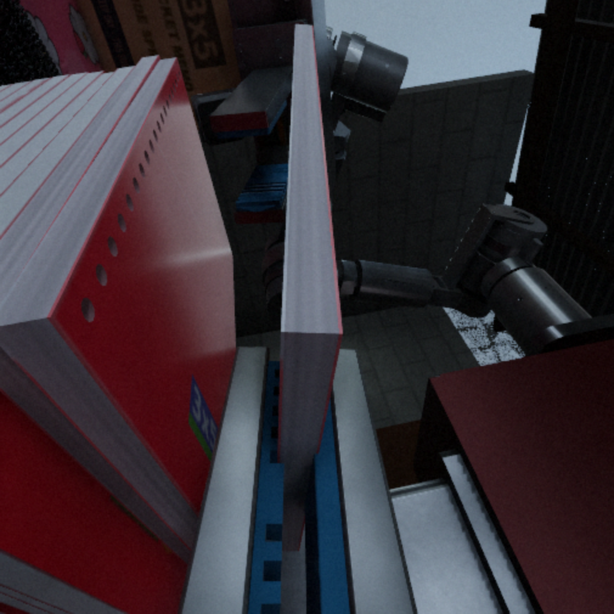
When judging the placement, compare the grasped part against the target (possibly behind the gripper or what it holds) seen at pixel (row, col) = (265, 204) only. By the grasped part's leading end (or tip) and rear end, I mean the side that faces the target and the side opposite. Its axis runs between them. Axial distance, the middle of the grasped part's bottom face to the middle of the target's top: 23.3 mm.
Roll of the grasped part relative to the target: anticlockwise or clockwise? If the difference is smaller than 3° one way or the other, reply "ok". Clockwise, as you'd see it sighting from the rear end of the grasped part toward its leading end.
Anticlockwise
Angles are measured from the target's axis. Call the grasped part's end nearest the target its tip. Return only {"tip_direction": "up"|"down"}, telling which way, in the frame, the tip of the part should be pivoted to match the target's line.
{"tip_direction": "down"}
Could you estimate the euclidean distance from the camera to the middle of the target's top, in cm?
11.4 cm
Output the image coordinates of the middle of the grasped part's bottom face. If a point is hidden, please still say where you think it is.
(286, 247)
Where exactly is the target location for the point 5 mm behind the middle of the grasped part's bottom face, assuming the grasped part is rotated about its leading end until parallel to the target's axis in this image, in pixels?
(304, 244)
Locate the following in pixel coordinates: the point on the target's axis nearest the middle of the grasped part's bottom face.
(287, 250)
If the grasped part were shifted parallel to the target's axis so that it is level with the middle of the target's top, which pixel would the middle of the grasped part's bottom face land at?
(202, 262)
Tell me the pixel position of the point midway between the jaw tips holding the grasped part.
(295, 393)
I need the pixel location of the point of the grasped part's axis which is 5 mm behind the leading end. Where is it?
(304, 248)
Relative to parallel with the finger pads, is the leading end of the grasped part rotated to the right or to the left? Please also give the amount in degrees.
89.9° left
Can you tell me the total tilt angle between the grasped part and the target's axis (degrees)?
12.7
